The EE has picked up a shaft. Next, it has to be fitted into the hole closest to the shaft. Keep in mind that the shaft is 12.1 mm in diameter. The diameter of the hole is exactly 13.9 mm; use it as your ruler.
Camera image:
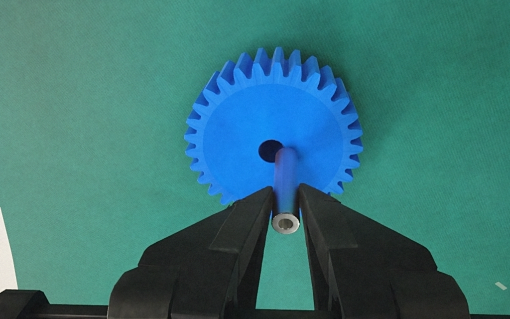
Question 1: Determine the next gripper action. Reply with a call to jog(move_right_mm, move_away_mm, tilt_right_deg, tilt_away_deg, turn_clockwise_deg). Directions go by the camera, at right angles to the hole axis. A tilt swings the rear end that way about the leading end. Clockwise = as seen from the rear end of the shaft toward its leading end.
jog(-8.2, -1.8, 0, -1, 0)

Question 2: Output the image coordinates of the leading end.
(286, 156)

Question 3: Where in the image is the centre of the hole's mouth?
(271, 151)

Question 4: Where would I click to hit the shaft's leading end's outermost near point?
(287, 147)

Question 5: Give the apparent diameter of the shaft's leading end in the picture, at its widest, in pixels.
22 px

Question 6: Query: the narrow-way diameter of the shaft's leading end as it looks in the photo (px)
19 px

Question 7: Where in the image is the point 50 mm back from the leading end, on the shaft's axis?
(285, 218)

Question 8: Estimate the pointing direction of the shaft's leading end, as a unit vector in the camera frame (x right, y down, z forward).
[0.08, -0.53, 0.84]

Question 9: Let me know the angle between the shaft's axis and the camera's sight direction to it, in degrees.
32°

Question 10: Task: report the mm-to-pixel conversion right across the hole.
1.8

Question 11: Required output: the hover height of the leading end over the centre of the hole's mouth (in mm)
1.7 mm

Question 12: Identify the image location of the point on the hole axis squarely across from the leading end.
(271, 153)

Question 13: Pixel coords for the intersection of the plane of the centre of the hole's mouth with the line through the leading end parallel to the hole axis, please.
(286, 155)
